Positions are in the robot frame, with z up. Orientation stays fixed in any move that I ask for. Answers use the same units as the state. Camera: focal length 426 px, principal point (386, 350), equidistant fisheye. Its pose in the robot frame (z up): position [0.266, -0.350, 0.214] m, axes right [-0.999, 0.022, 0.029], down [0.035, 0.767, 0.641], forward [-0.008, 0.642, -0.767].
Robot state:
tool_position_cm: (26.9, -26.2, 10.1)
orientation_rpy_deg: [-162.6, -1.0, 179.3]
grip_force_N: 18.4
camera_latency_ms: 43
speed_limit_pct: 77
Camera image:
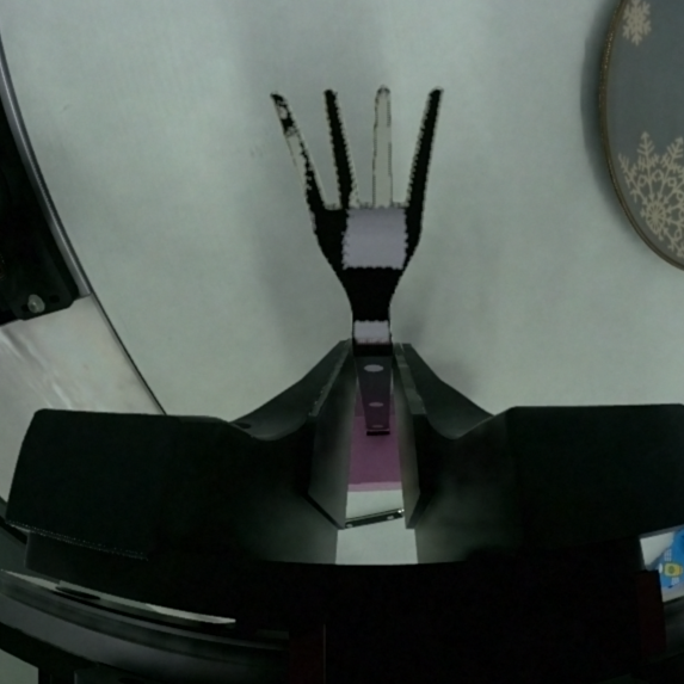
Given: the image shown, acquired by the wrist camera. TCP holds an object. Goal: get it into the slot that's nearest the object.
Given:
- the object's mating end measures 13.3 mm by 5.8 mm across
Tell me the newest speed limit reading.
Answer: 77%
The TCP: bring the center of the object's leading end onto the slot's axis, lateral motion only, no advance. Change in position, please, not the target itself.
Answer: (0.0, 0.1, 0.2)
